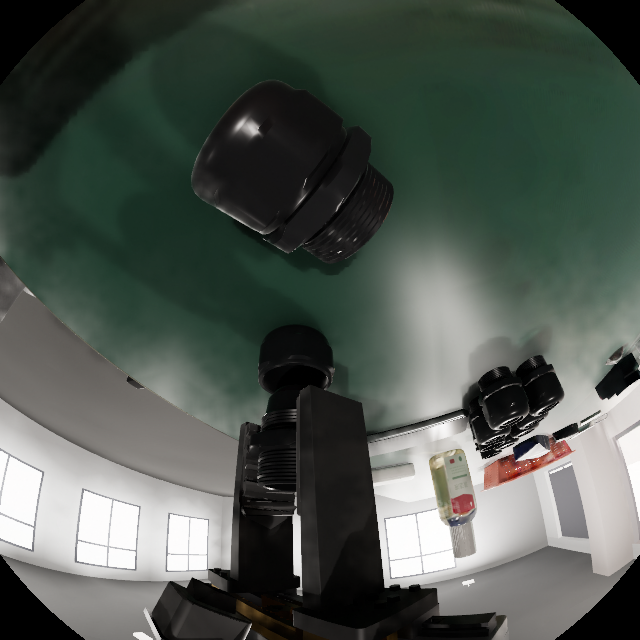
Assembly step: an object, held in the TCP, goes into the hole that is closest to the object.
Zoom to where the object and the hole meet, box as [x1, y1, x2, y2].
[220, 300, 410, 490]
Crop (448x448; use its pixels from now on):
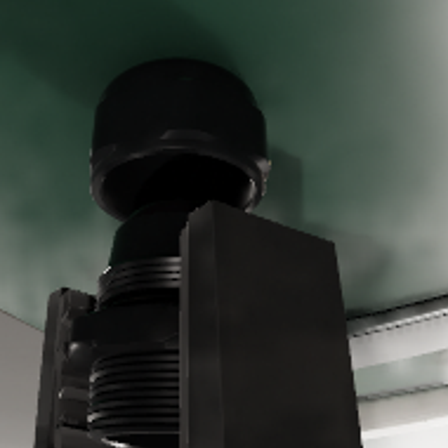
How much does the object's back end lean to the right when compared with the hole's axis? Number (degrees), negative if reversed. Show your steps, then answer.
Leading end at (181, 222)
30 mm back along its center line: (179, 362)
If it were straight, that would be at (183, 362)
The difference has a component of 4.0 px to the left
At about 5.42 px/mm, that's 4.0 / 5.42 = 0.7 mm
Its back end leans asin(0.7 / 30) = 1° that way, so its leading end points to the right
So: -1
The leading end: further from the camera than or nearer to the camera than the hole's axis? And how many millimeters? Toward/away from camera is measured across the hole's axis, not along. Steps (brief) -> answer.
Leading end at (181, 222), hole at (177, 195)
Gap along the axis ≈ 8.3 mm
Pushed straight in, it lands at (181, 187)
Its miss has a component of 7.4 px nearer to the camera
Scale that way ≈ 2.28 px/mm
Offset = 7.4 / 2.28 = 3.2 mm
So: Nearer, 3.2 mm
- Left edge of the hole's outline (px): (101, 194)
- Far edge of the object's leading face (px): (181, 245)
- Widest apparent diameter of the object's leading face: 109 px
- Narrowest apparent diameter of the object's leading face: 49 px
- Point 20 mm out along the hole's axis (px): (177, 280)
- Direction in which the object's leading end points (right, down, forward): [-0.03, -0.74, 0.67]
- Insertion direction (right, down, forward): [-0.05, -0.74, 0.67]
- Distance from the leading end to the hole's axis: 3.4 mm
